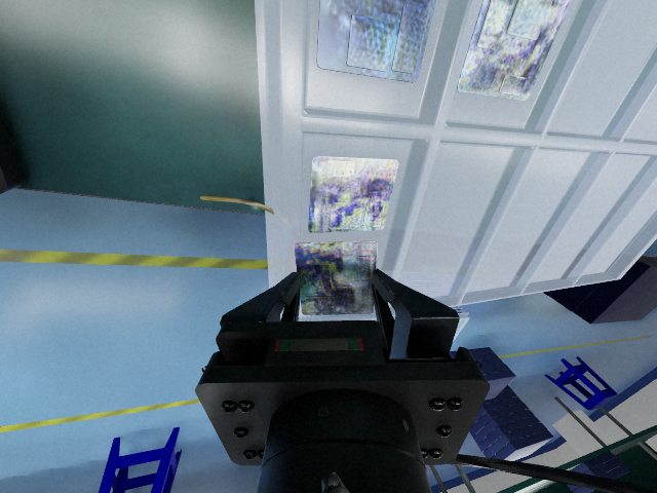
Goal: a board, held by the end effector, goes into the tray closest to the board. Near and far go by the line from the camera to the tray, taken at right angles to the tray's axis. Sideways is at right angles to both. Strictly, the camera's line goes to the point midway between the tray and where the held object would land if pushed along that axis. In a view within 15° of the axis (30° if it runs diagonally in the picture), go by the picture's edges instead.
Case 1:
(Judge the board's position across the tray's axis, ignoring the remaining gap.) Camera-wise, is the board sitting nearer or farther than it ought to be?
farther

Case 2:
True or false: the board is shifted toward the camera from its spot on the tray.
False

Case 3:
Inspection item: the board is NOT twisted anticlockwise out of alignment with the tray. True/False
False

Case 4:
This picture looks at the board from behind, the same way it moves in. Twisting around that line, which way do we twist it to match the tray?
Clockwise.

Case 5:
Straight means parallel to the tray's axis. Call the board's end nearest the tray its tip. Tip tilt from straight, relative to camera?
11° away from the camera.

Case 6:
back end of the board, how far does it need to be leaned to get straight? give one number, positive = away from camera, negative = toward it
+11°

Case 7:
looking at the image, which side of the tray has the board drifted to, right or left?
left

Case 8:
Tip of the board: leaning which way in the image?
Right

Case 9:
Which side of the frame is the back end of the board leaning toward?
Left

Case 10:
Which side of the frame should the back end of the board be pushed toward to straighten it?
Right
